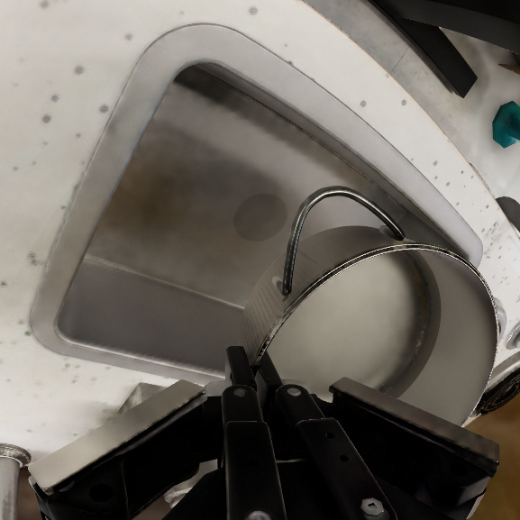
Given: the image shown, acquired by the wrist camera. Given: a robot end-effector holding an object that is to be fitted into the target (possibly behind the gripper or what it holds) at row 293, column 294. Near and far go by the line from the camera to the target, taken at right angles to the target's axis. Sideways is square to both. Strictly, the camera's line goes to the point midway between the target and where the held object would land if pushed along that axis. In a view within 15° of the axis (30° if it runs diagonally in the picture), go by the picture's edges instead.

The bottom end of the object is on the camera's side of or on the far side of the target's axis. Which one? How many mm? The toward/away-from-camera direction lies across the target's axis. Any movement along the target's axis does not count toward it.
20.9 mm to the far side
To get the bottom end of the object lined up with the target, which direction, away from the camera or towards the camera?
towards
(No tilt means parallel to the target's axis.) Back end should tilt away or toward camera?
away
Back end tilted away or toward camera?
toward
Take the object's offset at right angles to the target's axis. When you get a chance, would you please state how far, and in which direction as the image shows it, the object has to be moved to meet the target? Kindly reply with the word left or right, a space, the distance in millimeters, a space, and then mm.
left 13.5 mm
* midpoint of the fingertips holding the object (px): (244, 365)
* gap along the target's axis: 19.8 mm
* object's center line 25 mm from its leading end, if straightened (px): (357, 362)
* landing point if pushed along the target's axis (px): (326, 302)
